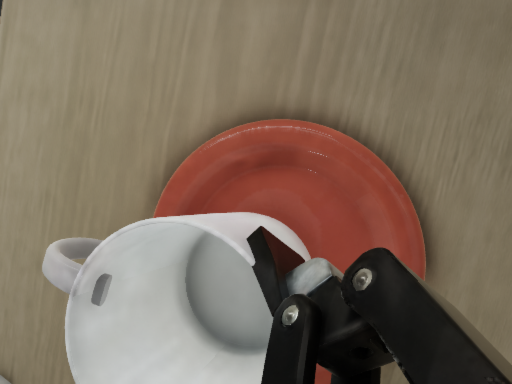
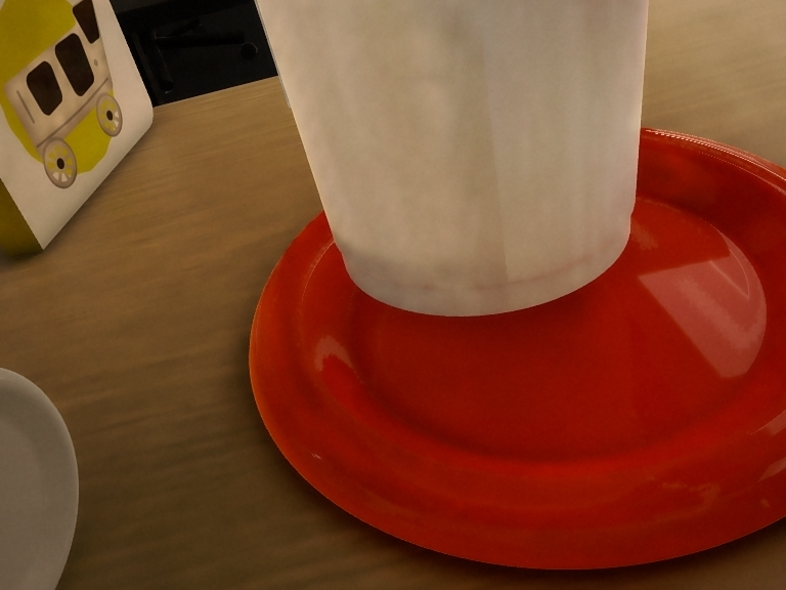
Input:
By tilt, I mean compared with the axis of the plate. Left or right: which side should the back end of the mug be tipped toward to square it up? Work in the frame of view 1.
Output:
Right

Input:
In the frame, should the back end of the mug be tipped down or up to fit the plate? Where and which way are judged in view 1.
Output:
down

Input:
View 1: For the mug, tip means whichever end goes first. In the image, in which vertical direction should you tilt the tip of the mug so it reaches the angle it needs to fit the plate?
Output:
Up

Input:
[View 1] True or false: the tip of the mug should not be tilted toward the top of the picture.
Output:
False

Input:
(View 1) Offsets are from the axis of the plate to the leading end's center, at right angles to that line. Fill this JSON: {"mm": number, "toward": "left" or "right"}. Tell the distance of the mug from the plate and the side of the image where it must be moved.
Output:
{"mm": 12.2, "toward": "right"}

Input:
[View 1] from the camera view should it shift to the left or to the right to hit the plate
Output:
to the right

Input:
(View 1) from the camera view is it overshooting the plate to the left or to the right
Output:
to the left

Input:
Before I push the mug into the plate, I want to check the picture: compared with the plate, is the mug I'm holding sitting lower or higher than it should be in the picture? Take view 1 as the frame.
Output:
lower
